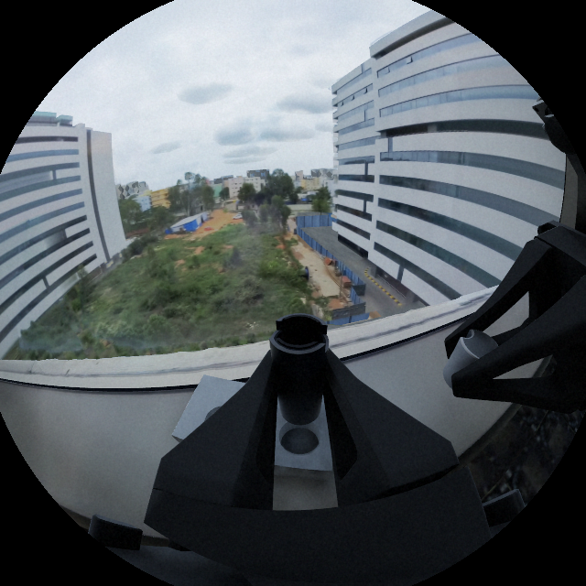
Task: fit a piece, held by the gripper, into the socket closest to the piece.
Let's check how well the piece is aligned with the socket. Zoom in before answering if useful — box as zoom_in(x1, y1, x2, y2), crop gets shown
zoom_in(230, 290, 440, 500)
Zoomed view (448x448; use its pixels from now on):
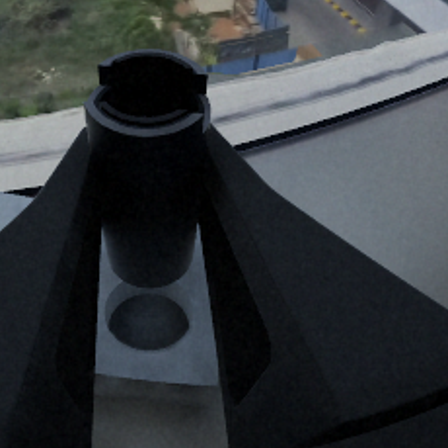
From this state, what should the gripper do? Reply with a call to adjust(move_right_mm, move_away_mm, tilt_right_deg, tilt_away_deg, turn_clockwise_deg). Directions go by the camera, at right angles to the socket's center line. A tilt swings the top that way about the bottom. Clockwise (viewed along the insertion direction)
adjust(-0.3, -12.7, 1, 1, 0)
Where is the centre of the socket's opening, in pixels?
(148, 311)
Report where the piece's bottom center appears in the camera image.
(150, 251)
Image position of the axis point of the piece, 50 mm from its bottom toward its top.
(148, 128)
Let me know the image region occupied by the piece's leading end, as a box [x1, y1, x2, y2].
[107, 216, 193, 289]
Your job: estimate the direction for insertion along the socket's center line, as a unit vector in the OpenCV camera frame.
[0.02, 0.86, 0.50]
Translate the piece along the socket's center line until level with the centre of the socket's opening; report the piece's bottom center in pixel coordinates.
(150, 272)
